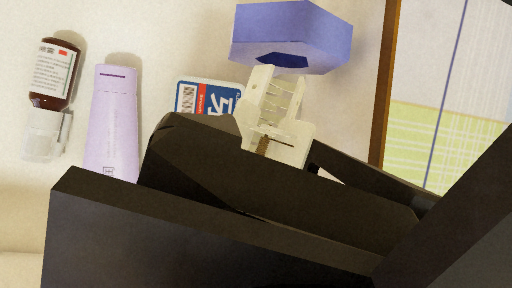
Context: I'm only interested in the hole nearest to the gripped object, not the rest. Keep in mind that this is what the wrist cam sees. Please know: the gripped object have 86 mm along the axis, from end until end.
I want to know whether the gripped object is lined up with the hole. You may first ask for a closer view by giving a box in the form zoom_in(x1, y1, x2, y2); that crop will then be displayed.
zoom_in(190, 0, 400, 210)
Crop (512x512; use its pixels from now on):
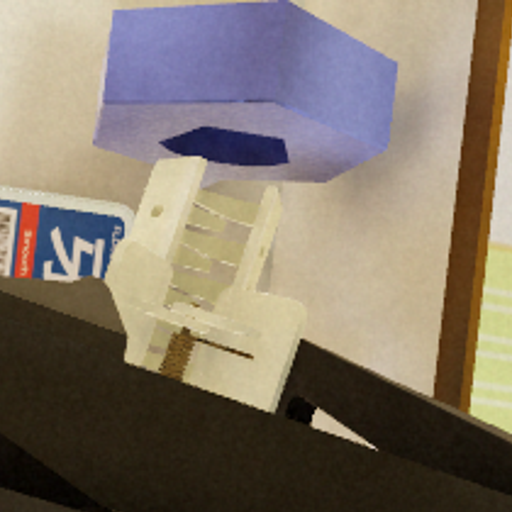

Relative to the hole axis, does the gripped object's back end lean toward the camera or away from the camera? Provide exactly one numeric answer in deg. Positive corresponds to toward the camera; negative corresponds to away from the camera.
1

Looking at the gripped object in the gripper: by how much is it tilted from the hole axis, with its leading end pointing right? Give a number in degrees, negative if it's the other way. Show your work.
Leading end at [224, 180]
30 mm back along its center line: [182, 300]
If it were straight, that would be at [209, 306]
The difference has a component of 27.3 px left
At about 4.21 px/mm, that's 27.3 / 4.21 = 6.5 mm
Its back end leans asin(6.5 / 30) = 13° that way, so its leading end points right
So: 13
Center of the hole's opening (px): [228, 148]
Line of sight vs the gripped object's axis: 76°
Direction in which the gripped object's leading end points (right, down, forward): [0.33, -0.94, 0.00]
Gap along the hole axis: 11.4 mm
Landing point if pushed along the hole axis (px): [230, 133]
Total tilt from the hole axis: 13°
